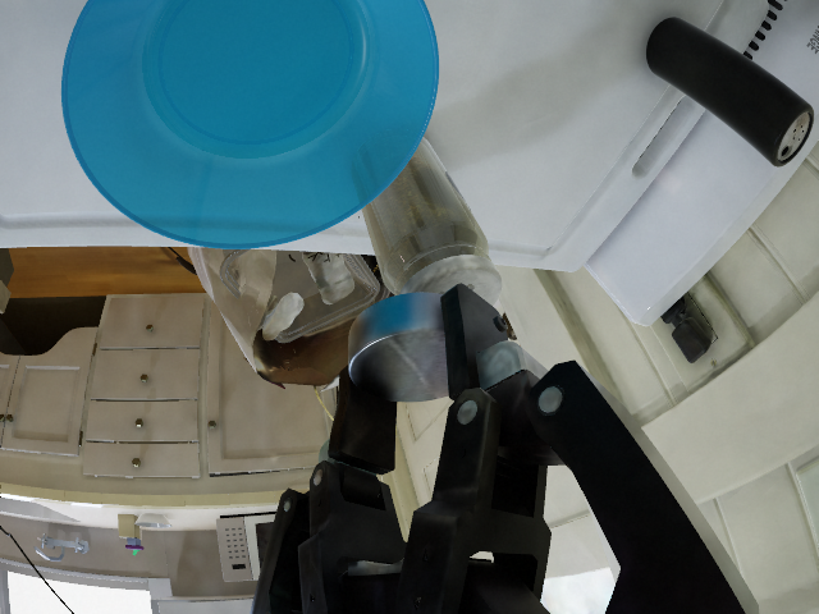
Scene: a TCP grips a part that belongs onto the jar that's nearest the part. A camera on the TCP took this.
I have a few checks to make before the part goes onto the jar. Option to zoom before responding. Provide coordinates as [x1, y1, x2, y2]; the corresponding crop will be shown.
[210, 130, 530, 450]
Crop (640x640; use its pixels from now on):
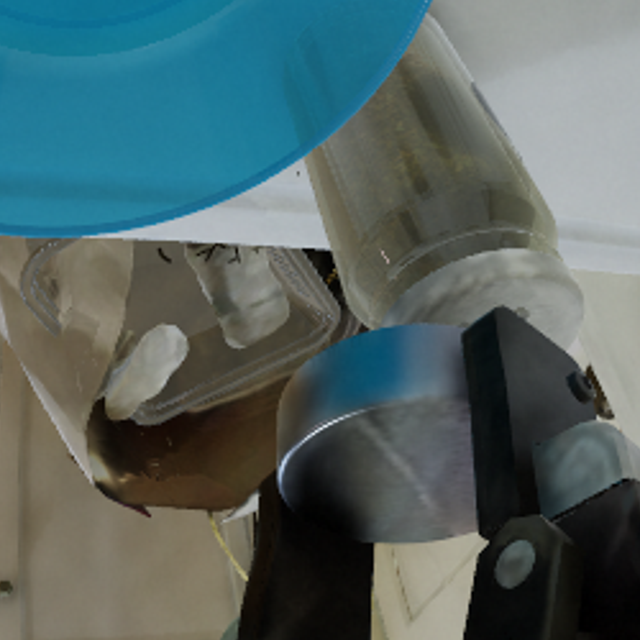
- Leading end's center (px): (411, 411)
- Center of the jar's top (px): (487, 347)
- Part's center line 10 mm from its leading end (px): (416, 461)
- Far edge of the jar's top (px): (501, 397)
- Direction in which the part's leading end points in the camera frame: [-0.08, -0.76, 0.65]
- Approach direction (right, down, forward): [-0.27, -0.79, 0.55]
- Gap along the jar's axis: 0.8 cm
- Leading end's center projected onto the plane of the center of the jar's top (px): (398, 373)
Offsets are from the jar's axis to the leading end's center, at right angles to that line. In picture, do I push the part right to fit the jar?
Yes
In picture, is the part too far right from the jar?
No
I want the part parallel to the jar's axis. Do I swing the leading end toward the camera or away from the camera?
Toward
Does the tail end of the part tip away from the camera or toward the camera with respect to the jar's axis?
Toward
